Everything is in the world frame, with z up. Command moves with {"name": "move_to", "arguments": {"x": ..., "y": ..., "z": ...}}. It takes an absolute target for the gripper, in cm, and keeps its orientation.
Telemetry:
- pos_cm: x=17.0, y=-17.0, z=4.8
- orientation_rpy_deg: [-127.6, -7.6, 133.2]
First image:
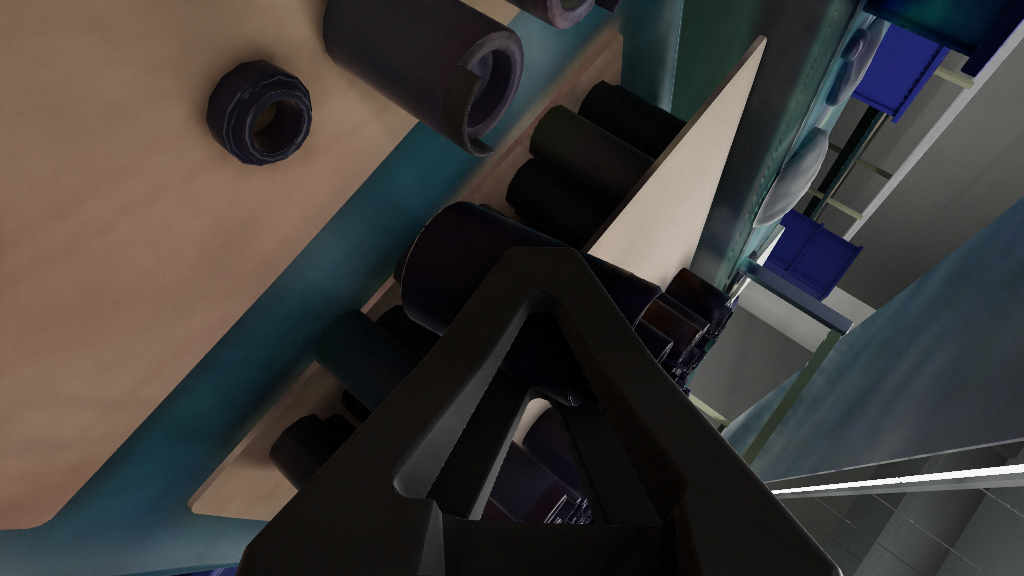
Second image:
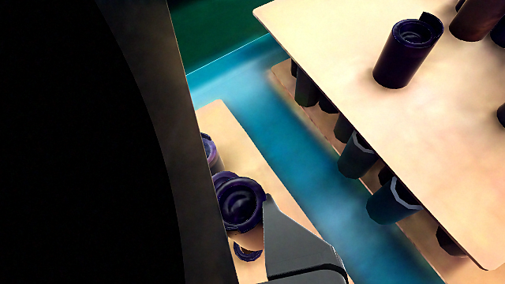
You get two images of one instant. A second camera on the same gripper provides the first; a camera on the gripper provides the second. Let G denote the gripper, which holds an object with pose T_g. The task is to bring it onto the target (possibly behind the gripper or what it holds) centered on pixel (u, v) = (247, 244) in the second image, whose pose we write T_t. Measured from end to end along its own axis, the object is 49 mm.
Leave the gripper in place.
{"name": "move_to", "arguments": {"x": 17.0, "y": -17.0, "z": 4.8}}
